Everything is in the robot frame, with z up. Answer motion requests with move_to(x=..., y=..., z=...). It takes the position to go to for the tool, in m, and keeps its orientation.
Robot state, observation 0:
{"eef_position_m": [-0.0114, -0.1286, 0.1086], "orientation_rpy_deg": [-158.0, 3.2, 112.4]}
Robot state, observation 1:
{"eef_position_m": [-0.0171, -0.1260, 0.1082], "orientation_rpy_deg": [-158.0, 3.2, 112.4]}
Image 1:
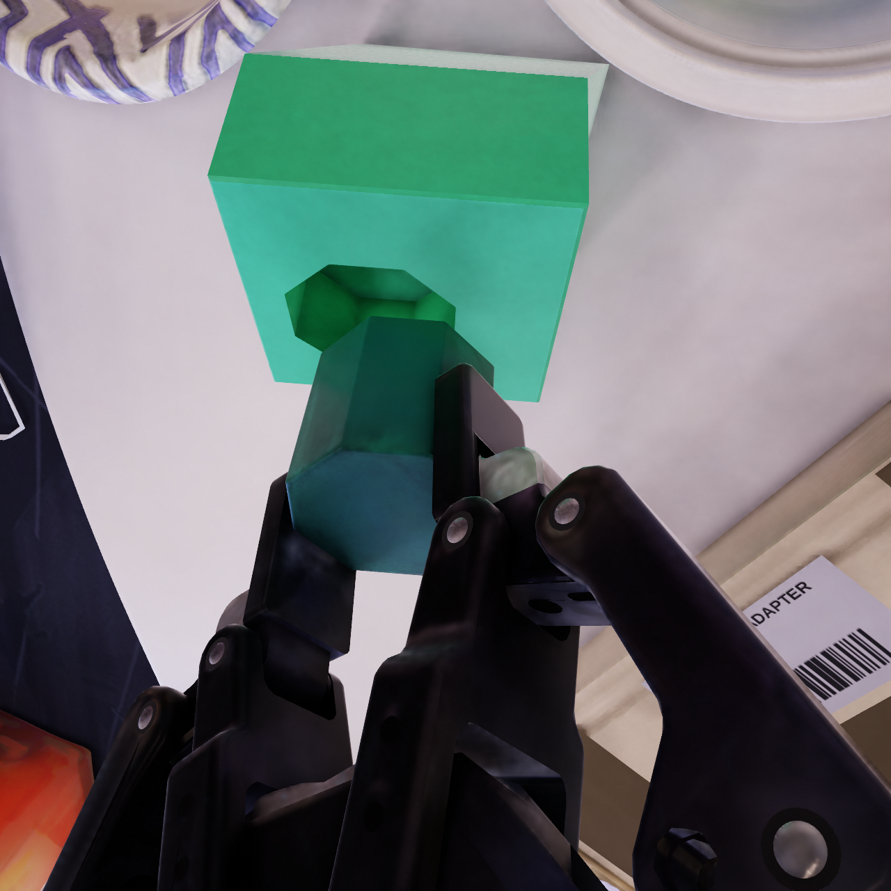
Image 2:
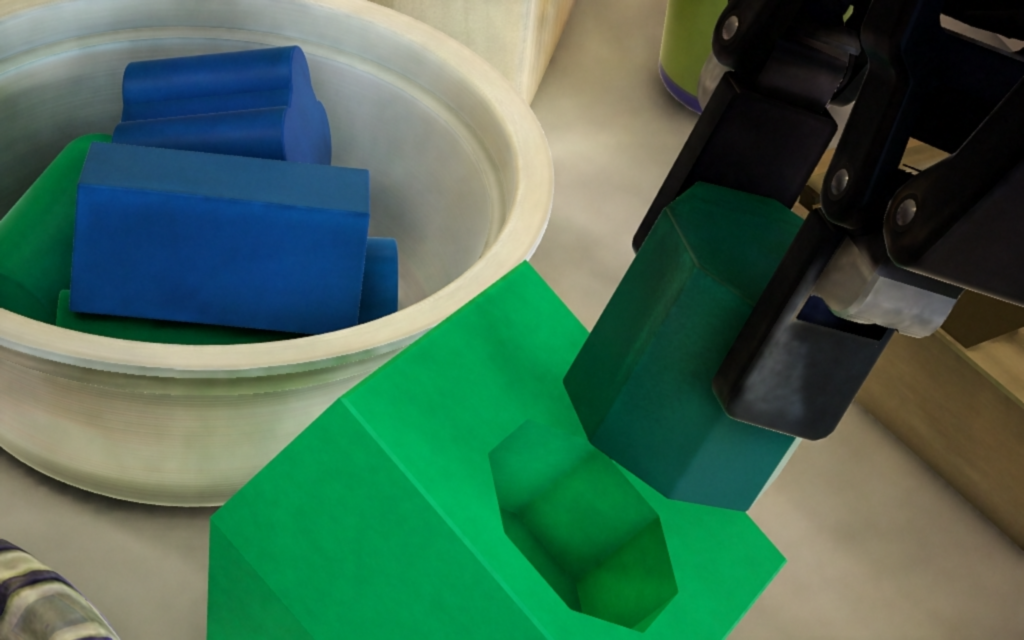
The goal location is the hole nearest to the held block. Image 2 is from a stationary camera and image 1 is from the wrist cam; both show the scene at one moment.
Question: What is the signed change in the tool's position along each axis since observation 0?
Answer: [-0.0057, 0.0026, -0.0004]
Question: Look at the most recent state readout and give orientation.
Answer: [-158.0, 3.2, 112.4]
